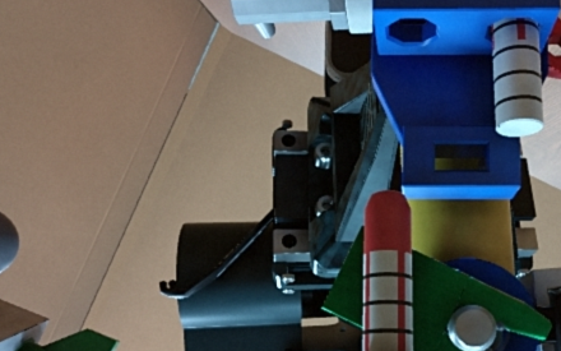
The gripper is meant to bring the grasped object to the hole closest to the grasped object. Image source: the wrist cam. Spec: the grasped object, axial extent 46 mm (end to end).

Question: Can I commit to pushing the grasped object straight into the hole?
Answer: Not yet. Tilt the grasped object's rear end 6° away from the camera, pivoting on its leading end. Shift the grasped object 5.0 mm right and 1.4 mm towards the camera. Then guide it straight in.
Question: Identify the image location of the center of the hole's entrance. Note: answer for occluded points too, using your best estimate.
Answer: (412, 32)
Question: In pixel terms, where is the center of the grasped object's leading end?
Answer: (388, 195)
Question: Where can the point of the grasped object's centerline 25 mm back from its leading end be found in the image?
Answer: (387, 325)
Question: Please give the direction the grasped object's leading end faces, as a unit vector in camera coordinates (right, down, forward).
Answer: [0.00, -0.97, 0.25]
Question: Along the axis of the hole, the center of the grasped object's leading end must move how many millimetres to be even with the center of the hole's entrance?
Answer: 33.0 mm
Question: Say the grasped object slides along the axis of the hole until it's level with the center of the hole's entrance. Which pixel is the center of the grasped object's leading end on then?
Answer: (387, 36)
